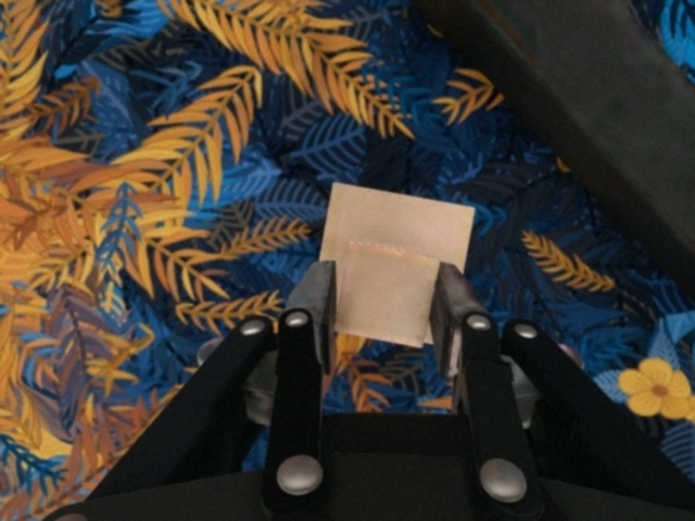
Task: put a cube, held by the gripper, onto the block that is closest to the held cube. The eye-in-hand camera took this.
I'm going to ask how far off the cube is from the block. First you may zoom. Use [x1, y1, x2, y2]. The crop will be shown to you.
[210, 150, 520, 460]
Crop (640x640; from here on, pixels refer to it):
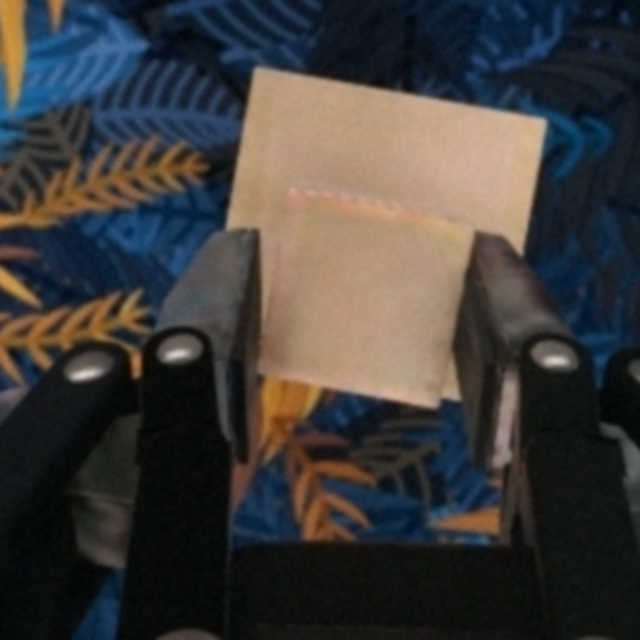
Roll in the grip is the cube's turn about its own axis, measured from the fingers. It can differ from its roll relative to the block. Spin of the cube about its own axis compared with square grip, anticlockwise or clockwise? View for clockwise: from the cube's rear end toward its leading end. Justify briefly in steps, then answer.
Across its leading end, its midline runs from [282, 257] to [439, 286]
Square in the fingers, that would run from [281, 271] to [440, 273]
So it's rolled about 10° clockwise
So: clockwise
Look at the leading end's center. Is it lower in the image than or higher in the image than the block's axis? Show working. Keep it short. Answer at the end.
Leading end at [360, 272], block at [375, 237]
Gap along the axis ≈ 14.8 mm
Pushed straight on, it lands at [354, 266]
Its miss has a component of 28.4 px toward the bottom of the picture
Scale that way ≈ 4.95 px/mm
Offset = 28.4 / 4.95 = 5.7 mm
So: lower
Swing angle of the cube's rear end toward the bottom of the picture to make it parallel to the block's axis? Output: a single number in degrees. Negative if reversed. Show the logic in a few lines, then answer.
Leading end at [360, 272]
20 mm back along its center line: [363, 290]
If it were straight, that would be at [371, 281]
The difference has a component of 8.6 px toward the bottom of the picture
At about 5.99 px/mm, that's 8.6 / 5.99 = 1.4 mm
Its rear end leans asin(1.4 / 20) = 4° that way, so its leading end points toward the top of the picture
So: -4
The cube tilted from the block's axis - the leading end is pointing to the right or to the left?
right
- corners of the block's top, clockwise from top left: [253, 64], [549, 118], [495, 408], [202, 357]
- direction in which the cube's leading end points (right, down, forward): [0.06, -0.11, 0.99]
